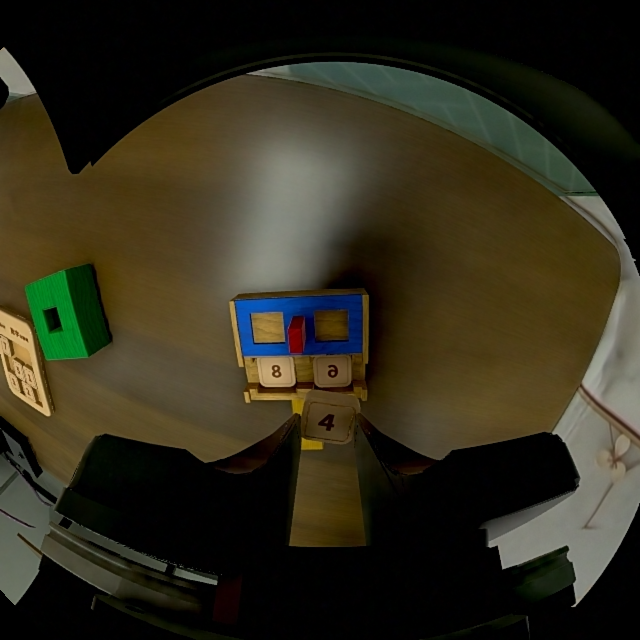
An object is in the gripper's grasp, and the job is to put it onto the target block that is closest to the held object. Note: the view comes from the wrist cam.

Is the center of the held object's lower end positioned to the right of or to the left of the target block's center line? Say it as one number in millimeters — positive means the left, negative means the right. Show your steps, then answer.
Leading end at [328, 414], target block at [332, 371]
Gap along the axis ≈ 64.1 mm
Pushed straight on, it lands at [328, 360]
Its miss has a component of 3.9 px to the left
Scale that way ≈ 1.38 px/mm
Offset = 3.9 / 1.38 = 2.8 mm
=> +2.8
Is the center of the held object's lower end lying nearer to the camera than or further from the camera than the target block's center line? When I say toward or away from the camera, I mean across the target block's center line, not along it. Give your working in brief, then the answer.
Leading end at [328, 414], target block at [332, 371]
Gap along the axis ≈ 64.1 mm
Pushed straight on, it lands at [328, 360]
Its miss has a component of 10.4 px nearer to the camera
Scale that way ≈ 1.22 px/mm
Offset = 10.4 / 1.22 = 8.5 mm
=> nearer
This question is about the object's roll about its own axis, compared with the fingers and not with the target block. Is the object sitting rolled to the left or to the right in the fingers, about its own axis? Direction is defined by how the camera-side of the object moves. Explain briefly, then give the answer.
Across its leading end, its midline runs from [302, 409] to [355, 417]
Square in the fingers, that would run from [302, 414] to [355, 413]
So it's rolled about 12° to the right
=> right
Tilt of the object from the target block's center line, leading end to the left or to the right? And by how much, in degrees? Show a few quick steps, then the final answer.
Leading end at [328, 414]
10 mm back along its center line: [329, 425]
If it were straight, that would be at [328, 425]
The difference has a component of 0.0 px to the right
At about 2.04 px/mm, that's 0.0 / 2.04 = 0.0 mm
Its rear end leans asin(0.0 / 10) = 0° that way
=> 0°
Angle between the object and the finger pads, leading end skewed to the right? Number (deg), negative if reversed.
-1
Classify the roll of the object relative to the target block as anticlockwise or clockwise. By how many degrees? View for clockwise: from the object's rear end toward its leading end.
13° clockwise
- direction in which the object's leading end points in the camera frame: [0.02, -0.30, 0.95]
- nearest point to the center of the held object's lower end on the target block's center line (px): [334, 426]
